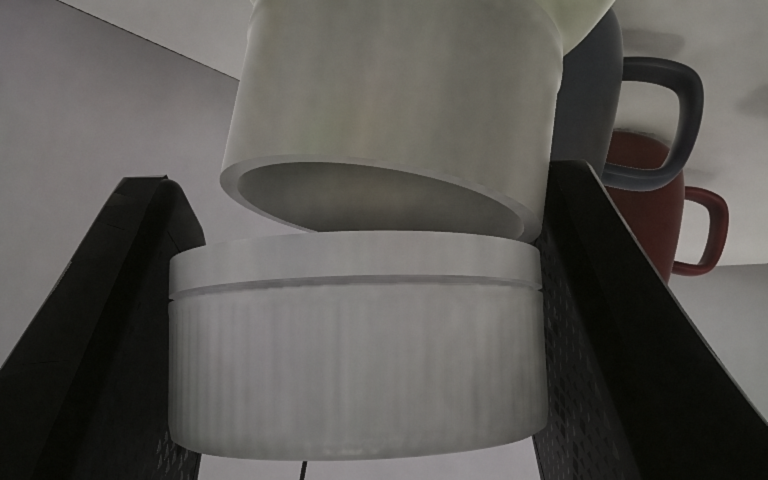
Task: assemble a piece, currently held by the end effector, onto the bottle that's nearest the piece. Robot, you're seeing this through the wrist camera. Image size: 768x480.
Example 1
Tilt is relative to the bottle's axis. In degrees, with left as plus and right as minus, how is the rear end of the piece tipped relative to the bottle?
-11°

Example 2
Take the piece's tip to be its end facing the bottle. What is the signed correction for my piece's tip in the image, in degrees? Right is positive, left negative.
11°

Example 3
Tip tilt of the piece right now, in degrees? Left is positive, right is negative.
+11°

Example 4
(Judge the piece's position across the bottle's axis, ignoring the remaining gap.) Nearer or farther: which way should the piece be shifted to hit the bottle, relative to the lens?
Nearer

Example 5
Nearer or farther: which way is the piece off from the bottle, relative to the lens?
Farther

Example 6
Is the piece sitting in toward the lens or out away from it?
out

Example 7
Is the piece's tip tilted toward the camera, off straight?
Yes.

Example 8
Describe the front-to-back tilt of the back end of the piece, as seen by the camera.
Leaning away from the camera

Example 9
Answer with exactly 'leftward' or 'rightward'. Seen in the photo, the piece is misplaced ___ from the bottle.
leftward
